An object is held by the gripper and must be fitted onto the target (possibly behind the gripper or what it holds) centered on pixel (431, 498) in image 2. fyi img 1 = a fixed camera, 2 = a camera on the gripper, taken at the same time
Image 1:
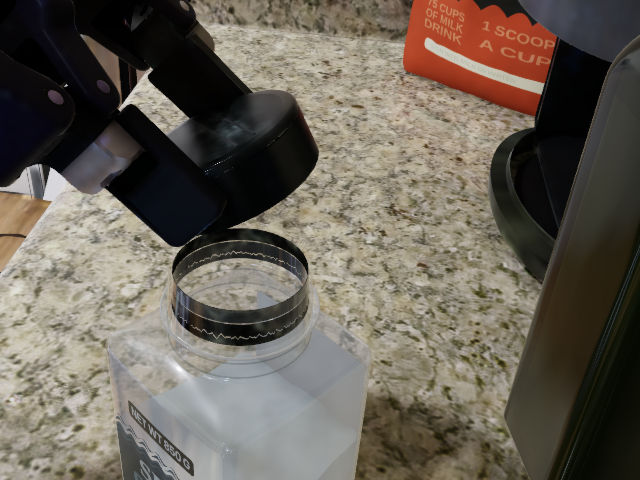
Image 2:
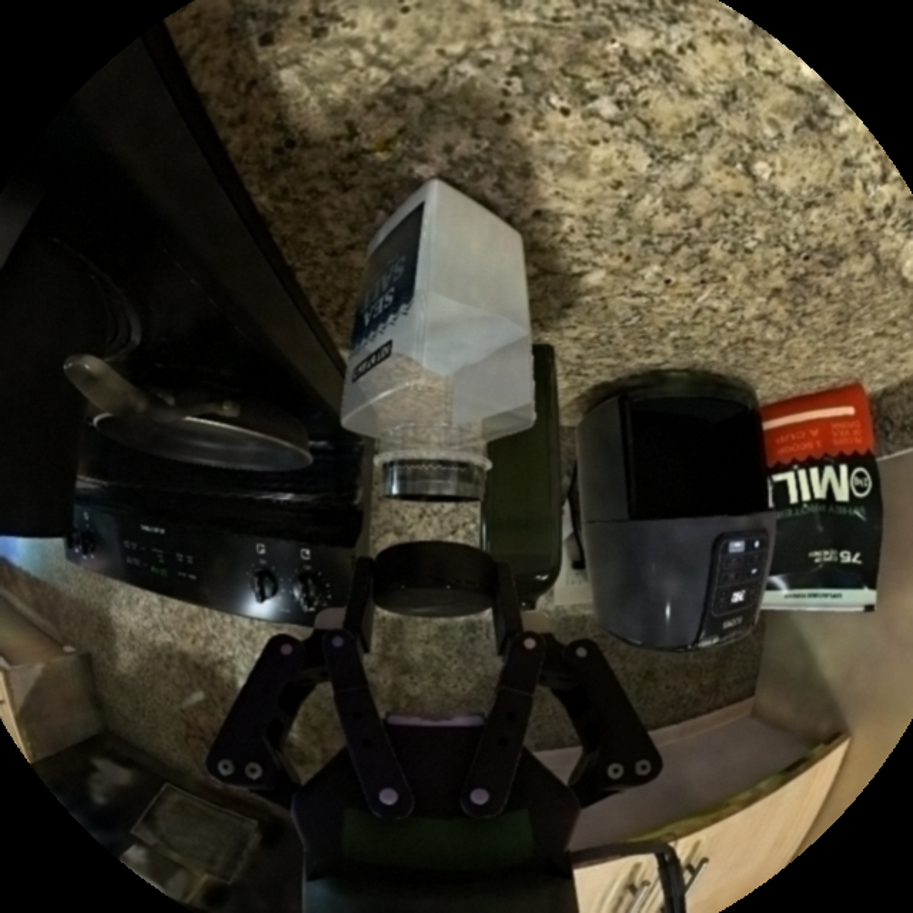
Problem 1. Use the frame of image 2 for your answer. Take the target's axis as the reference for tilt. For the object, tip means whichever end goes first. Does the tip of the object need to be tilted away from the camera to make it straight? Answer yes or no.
no
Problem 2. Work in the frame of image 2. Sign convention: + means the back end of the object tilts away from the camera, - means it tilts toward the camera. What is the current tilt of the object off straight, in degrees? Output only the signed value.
-27
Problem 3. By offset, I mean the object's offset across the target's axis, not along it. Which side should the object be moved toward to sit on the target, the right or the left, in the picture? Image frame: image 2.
left
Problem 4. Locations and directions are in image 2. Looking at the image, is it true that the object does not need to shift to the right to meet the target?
Yes
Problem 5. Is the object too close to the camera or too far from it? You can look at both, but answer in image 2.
Too close
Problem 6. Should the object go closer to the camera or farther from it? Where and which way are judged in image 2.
Farther
